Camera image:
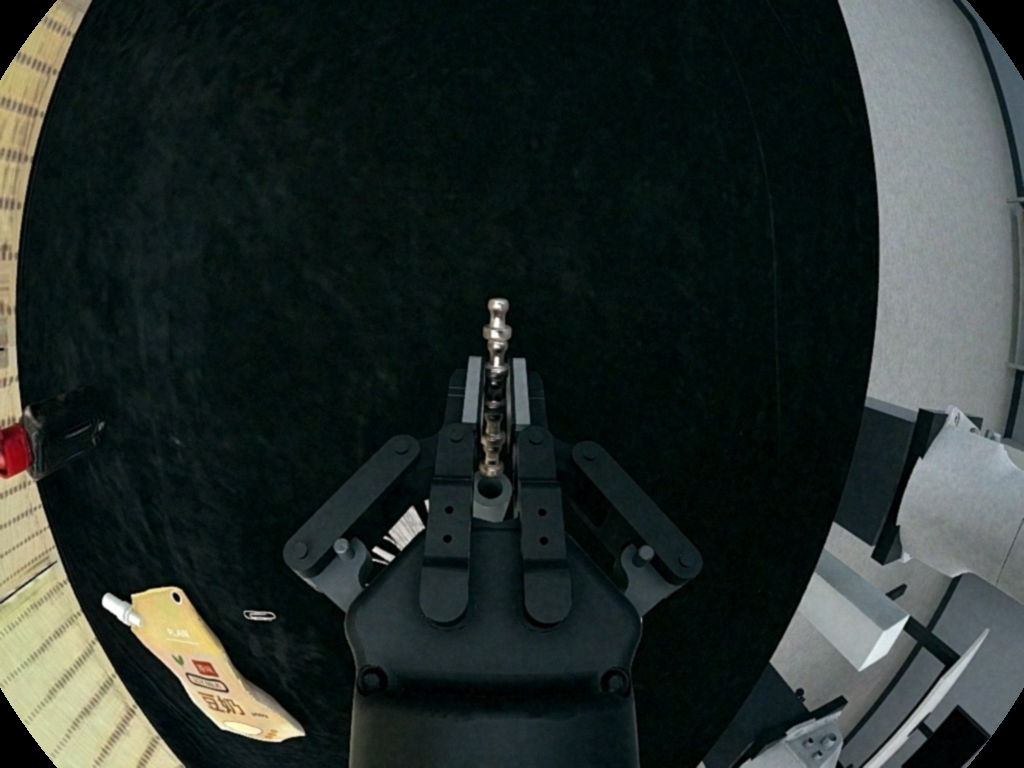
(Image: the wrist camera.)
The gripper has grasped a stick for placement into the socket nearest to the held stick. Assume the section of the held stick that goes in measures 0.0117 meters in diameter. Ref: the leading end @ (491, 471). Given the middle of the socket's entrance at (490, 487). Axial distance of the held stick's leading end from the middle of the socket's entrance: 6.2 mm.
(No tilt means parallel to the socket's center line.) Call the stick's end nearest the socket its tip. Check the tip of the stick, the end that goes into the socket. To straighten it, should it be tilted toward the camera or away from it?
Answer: Away from it
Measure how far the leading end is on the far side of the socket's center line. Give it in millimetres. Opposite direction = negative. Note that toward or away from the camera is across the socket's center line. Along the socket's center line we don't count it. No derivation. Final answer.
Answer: +5.3
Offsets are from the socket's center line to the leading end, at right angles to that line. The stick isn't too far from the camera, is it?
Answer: Yes, it is.
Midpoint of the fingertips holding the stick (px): (496, 384)
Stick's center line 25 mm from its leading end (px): (493, 425)
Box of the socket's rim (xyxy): [477, 476, 502, 498]
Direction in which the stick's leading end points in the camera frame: [-0.05, 0.93, 0.37]
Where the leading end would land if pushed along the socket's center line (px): (489, 478)
